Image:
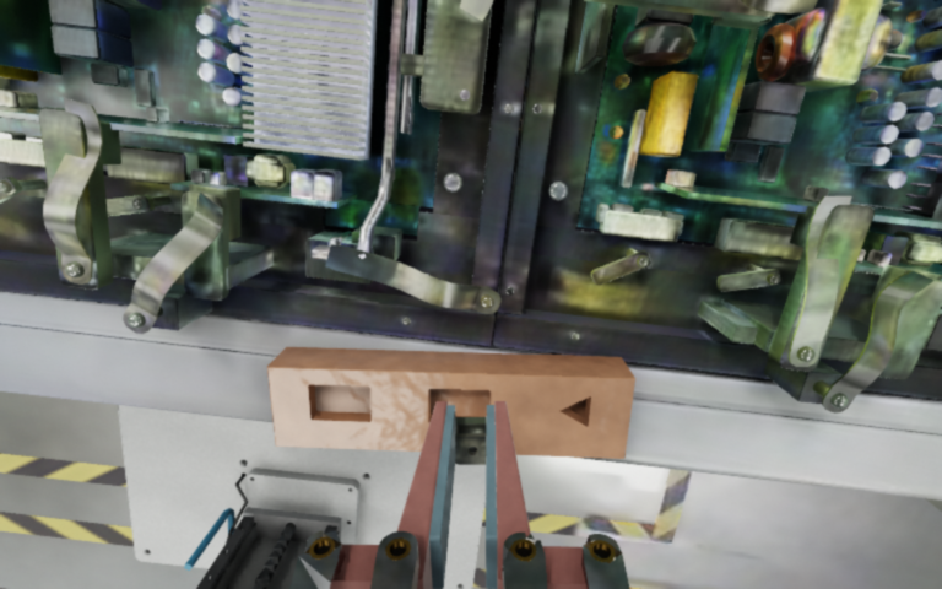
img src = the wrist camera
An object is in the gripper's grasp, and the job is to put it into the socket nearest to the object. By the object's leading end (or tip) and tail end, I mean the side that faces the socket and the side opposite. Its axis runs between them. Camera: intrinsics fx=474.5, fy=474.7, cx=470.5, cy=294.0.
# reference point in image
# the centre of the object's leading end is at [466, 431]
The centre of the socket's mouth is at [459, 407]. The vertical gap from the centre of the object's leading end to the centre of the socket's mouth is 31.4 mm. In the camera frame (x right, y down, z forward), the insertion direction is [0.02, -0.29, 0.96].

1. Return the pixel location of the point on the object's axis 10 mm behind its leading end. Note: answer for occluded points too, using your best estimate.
[465, 445]
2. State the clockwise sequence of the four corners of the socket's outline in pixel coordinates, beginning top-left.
[428, 388], [491, 390], [489, 426], [428, 424]
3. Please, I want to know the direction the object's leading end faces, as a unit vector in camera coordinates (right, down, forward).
[0.03, -0.28, 0.96]
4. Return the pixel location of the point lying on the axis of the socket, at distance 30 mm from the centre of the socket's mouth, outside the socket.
[455, 445]
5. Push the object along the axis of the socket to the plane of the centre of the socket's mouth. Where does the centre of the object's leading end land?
[469, 393]
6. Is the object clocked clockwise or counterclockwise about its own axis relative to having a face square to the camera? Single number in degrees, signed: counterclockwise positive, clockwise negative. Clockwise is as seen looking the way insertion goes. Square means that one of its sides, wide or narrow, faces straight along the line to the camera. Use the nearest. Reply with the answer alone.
5.5
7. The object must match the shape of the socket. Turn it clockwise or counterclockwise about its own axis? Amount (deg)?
Clockwise, 2.9°
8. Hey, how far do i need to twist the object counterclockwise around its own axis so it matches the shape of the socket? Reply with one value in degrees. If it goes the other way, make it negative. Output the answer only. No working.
-2.9
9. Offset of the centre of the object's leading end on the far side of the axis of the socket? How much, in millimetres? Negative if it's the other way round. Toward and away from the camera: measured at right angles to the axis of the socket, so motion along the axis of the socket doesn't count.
-7.8
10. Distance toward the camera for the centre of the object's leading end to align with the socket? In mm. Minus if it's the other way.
-7.8
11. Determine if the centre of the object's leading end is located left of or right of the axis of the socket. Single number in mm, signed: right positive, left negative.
4.1
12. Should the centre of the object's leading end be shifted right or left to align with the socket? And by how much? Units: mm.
Left, 4.1 mm
